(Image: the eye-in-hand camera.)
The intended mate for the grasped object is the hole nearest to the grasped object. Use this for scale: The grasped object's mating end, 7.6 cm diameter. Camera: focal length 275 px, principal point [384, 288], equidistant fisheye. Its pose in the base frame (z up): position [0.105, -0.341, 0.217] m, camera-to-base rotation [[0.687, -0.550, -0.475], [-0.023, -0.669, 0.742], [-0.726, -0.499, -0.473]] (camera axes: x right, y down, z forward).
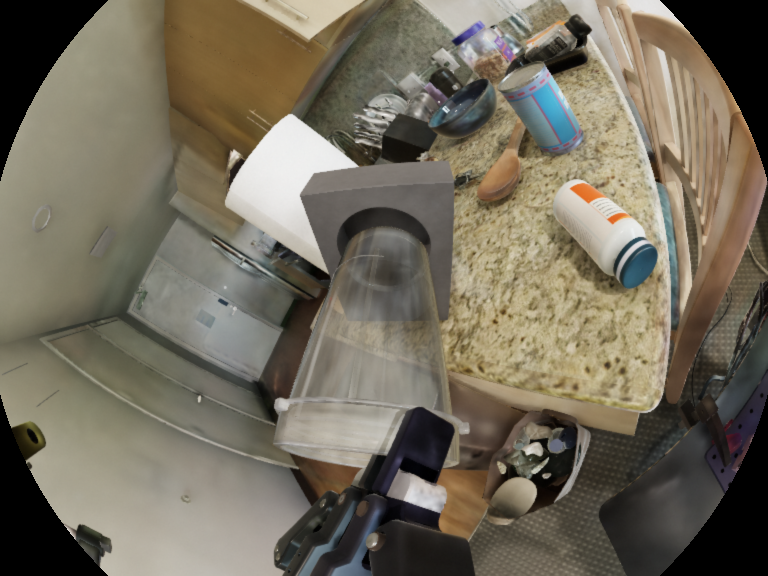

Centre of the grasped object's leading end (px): [386, 258]
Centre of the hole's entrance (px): [383, 247]
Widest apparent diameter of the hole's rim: 94 px
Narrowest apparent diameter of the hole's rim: 72 px
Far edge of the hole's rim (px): [379, 279]
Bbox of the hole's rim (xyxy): [336, 207, 430, 279]
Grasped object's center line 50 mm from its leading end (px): [381, 305]
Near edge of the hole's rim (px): [388, 207]
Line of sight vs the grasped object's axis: 42°
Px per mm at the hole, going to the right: 1.2
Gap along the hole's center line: 10 mm
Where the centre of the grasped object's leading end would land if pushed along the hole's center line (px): [387, 251]

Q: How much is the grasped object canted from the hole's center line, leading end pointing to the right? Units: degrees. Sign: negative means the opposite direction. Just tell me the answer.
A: -1

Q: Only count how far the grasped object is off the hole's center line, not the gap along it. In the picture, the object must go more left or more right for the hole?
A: More left

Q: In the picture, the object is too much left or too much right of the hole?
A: Too much right

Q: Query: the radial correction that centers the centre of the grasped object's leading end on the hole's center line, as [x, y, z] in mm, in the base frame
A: [0.7, -0.1, 5.0]

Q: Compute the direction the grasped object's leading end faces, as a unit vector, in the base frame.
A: [0.15, 0.99, 0.00]
